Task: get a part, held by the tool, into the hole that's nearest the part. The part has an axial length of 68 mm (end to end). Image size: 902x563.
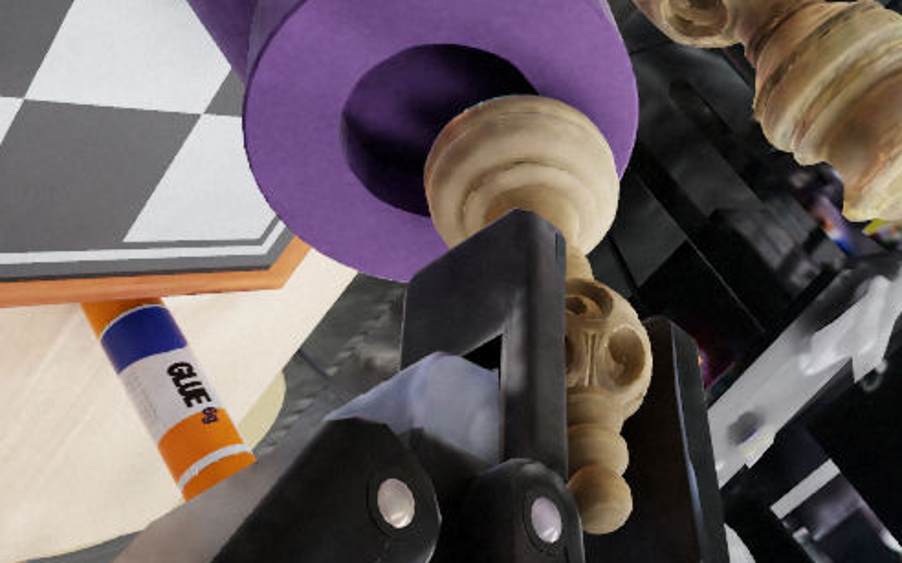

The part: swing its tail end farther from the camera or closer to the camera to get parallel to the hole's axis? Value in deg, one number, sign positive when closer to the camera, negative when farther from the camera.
-1
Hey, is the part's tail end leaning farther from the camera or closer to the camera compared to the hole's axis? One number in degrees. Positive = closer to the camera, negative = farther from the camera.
1
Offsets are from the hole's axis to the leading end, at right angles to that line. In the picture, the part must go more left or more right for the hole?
More left
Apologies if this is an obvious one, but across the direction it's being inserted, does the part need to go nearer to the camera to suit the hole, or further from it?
nearer
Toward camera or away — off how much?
8 mm away from the camera.
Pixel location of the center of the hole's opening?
(444, 136)
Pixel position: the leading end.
(518, 171)
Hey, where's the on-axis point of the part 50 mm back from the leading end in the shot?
(570, 401)
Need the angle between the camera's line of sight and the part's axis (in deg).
34°
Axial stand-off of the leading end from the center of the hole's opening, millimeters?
2 mm
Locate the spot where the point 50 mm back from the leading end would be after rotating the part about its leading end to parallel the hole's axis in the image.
(570, 408)
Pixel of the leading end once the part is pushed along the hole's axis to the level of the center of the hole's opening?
(517, 165)
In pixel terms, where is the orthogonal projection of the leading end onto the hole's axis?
(445, 142)
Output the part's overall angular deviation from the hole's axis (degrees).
1°
